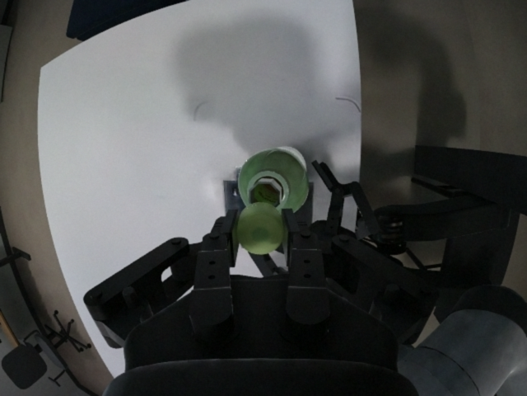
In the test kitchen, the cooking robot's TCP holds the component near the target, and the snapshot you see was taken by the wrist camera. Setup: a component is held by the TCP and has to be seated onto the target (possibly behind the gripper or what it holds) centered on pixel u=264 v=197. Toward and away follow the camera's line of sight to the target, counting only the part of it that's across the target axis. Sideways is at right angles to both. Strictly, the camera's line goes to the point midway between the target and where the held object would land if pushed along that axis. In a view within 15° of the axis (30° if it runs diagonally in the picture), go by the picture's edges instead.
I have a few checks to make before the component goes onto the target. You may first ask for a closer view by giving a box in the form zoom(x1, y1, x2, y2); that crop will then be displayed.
zoom(200, 160, 310, 270)
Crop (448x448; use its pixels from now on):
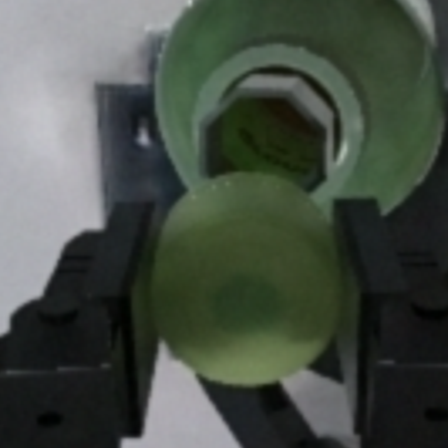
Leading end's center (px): x=246, y=257
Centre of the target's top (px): x=261, y=152
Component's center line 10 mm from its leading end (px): x=246, y=282
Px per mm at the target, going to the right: 5.8
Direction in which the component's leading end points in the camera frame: [-0.01, -0.29, 0.96]
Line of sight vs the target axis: 16 deg
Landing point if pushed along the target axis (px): x=260, y=231
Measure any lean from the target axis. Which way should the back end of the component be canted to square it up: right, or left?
It should be canted left.
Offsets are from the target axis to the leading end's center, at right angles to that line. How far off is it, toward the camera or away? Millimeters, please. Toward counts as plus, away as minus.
-12.5 mm
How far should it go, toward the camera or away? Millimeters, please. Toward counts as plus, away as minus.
+12.5 mm
